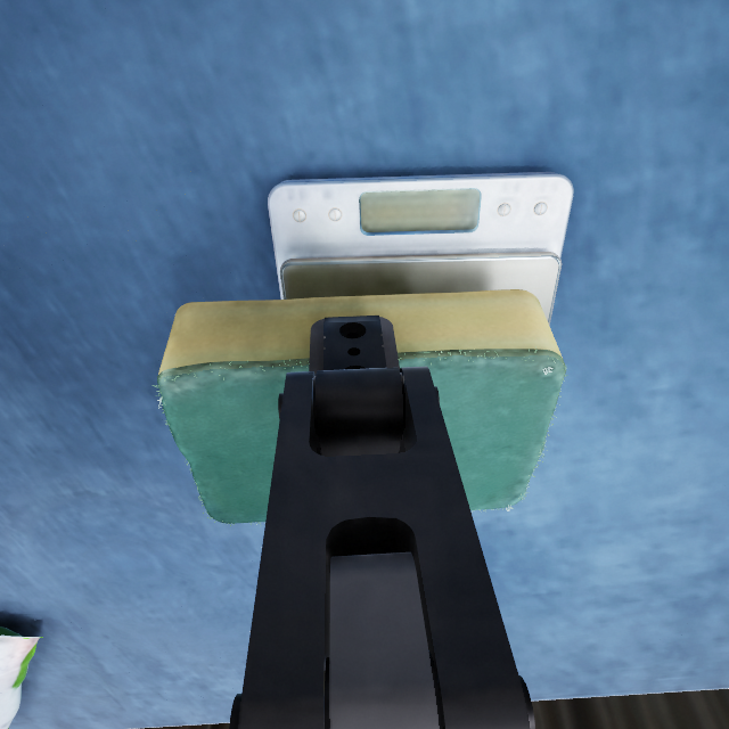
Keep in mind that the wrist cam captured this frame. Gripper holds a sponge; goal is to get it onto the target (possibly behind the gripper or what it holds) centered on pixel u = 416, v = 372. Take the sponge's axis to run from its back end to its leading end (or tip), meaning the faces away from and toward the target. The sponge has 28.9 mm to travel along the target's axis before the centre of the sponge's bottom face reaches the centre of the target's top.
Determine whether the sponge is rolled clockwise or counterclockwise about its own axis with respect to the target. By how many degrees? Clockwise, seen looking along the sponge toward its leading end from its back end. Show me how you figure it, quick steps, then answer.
Across its leading end, its midline runs from (198,390) to (523,375)
Matched to the target, that would run from (199,393) to (524,373)
So it's rolled about 1° clockwise
Final answer: Clockwise, 1 deg
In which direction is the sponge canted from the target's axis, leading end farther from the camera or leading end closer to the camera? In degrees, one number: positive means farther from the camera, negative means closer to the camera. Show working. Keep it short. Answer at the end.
Leading end at (363,383)
10 mm back along its center line: (364,404)
If it were straight, that would be at (362,401)
The difference has a component of 2.5 px farther from the camera
At about 2.45 px/mm, that's 2.5 / 2.45 = 1.0 mm
Its back end leans asin(1.0 / 10) = 6° that way, so its leading end points closer to the camera
Final answer: -6
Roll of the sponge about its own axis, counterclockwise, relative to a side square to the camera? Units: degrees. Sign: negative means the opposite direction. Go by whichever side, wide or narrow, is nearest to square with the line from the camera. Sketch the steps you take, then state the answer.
Across its leading end, its midline runs from (198,390) to (523,375)
Square to the camera, that would run from (200,396) to (525,370)
So it's rolled about 3° clockwise
Final answer: -3
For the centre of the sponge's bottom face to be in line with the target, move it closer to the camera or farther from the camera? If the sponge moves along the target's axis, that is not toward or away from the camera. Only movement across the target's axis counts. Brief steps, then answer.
Leading end at (363,383), target at (416,372)
Gap along the axis ≈ 28.9 mm
Pushed straight on, it lands at (364,338)
Its miss has a component of 37.8 px closer to the camera
Scale that way ≈ 2.12 px/mm
Offset = 37.8 / 2.12 = 17.8 mm
Final answer: Farther
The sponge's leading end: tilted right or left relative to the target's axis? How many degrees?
Left, 3 deg
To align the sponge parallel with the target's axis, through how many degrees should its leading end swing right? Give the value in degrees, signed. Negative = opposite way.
3
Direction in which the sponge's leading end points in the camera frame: [-0.05, -0.64, 0.77]
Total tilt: 7 deg
